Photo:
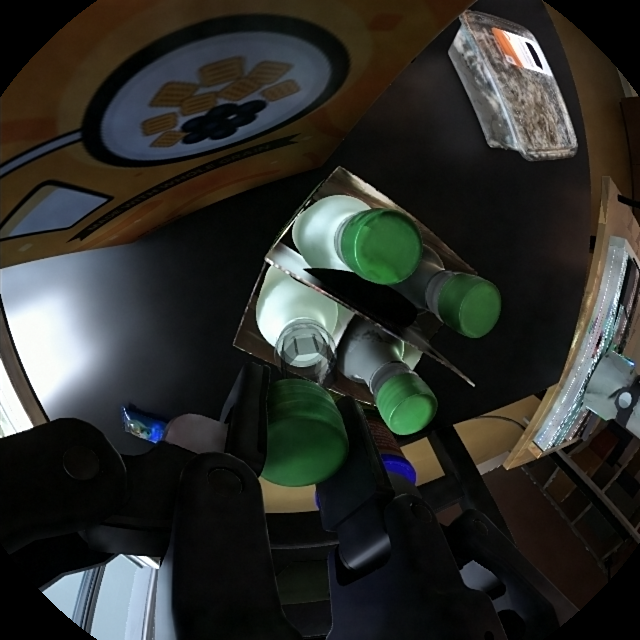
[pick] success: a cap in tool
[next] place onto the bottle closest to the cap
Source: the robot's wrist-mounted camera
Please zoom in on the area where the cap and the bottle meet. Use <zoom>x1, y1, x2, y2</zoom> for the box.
<zoom>200, 330, 370, 500</zoom>
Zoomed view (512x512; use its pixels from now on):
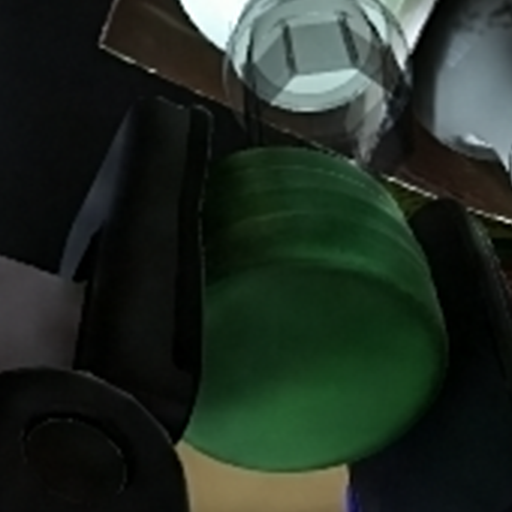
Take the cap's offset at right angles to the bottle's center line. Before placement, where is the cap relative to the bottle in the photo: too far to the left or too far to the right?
It's too far to the left.
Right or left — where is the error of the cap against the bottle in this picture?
Left
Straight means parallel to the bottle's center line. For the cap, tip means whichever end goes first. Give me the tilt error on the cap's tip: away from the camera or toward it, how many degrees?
Away from the camera, 4°
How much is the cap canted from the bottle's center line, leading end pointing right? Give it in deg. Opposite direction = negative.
-3
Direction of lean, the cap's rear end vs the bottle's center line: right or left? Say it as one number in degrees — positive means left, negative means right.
-3
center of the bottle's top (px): (331, 135)
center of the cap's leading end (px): (276, 256)
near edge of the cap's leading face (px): (254, 141)
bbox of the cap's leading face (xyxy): [143, 140, 406, 352]
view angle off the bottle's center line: 32°
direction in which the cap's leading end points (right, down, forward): [-0.19, -0.27, 0.94]
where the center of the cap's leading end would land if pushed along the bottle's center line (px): (266, 141)
